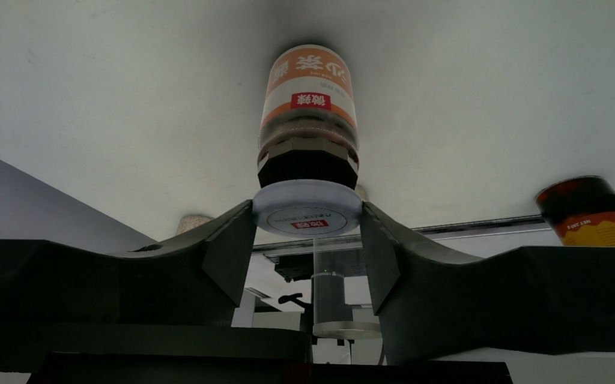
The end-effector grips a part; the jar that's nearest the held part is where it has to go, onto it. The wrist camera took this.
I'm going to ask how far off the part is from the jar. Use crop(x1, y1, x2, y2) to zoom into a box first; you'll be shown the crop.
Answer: crop(200, 80, 410, 290)
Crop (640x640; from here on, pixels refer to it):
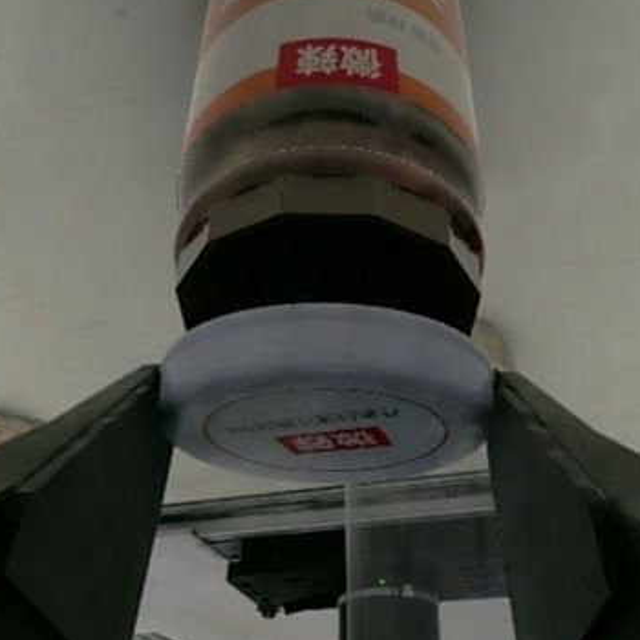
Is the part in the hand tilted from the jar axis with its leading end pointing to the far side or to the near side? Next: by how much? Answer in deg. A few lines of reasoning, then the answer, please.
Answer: Leading end at (326, 381)
10 mm back along its center line: (325, 431)
If it were straight, that would be at (325, 428)
The difference has a component of 3.6 px to the far side
At about 2.55 px/mm, that's 3.6 / 2.55 = 1.4 mm
Its rear end leans asin(1.4 / 10) = 8° that way, so its leading end points to the near side
=> near side, 8 degrees
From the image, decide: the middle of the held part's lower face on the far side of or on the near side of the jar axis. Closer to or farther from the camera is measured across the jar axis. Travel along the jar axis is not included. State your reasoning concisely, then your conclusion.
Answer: Leading end at (326, 381), jar at (327, 316)
Gap along the axis ≈ 6.9 mm
Pushed straight on, it lands at (327, 351)
Its miss has a component of 34.9 px to the far side
Scale that way ≈ 3.01 px/mm
Offset = 34.9 / 3.01 = 11.6 mm
=> far side
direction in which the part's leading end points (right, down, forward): [0.01, -0.90, 0.44]
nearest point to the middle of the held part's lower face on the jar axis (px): (326, 347)
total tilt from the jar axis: 8 degrees
